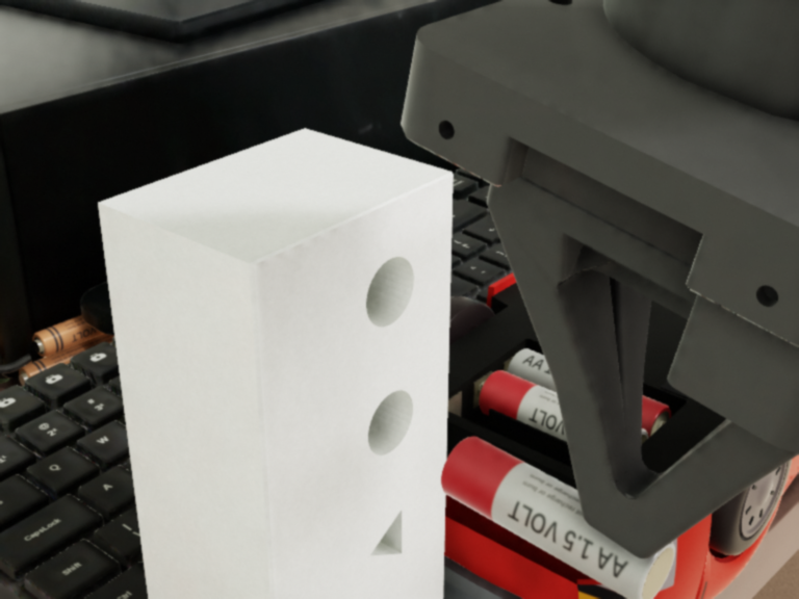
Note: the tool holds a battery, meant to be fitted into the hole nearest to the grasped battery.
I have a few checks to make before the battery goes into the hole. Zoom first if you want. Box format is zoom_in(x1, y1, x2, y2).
zoom_in(330, 139, 790, 599)
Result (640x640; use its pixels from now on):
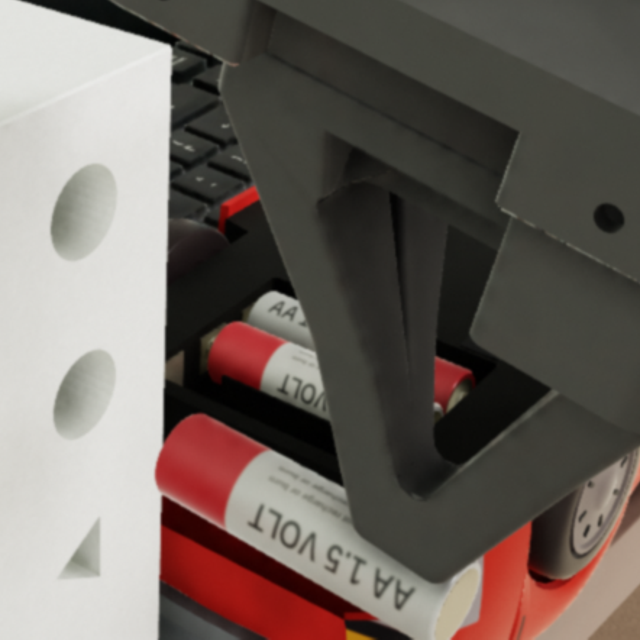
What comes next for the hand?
Tilt the battery's rear end 3° up in the image and 2° closer to the camera, pivoting on its leading end. Move the battery 1.7 mm up in the image and 0.7 mm farther from the camera. Then guide it straight in.
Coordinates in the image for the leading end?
[174, 449]
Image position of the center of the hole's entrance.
[85, 394]
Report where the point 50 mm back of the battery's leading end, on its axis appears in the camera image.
[457, 605]
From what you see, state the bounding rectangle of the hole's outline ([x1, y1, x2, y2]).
[53, 349, 115, 439]
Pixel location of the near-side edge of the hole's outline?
[60, 383]
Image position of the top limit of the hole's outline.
[105, 351]
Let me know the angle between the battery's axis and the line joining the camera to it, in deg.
63°
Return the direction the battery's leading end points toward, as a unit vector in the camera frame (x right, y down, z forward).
[-0.76, -0.36, 0.55]
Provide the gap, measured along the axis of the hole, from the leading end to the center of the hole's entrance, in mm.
19.7 mm
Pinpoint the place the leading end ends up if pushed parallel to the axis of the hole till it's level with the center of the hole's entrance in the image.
[78, 403]
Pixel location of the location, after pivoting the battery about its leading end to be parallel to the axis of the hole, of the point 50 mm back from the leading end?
[462, 585]
